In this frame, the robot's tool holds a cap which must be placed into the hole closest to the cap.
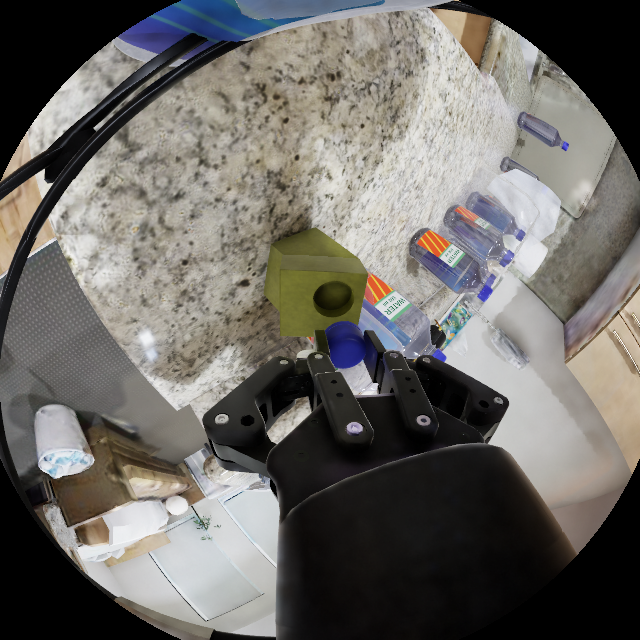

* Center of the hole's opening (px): x=333, y=299
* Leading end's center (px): x=342, y=338
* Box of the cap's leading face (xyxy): [321, 320, 362, 354]
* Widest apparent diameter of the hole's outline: 41 px
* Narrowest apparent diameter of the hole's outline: 36 px
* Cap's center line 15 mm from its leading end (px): x=345, y=351
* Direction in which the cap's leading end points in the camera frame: [-0.06, -0.52, 0.85]
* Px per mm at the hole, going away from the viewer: 1.1
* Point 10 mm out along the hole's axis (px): x=335, y=306
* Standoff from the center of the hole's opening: 26 mm
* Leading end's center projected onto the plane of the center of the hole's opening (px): x=337, y=318
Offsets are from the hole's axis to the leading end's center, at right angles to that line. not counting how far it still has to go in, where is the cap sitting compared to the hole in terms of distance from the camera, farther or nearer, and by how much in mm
farther, 18 mm
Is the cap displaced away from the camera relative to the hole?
Yes
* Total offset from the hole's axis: 18 mm
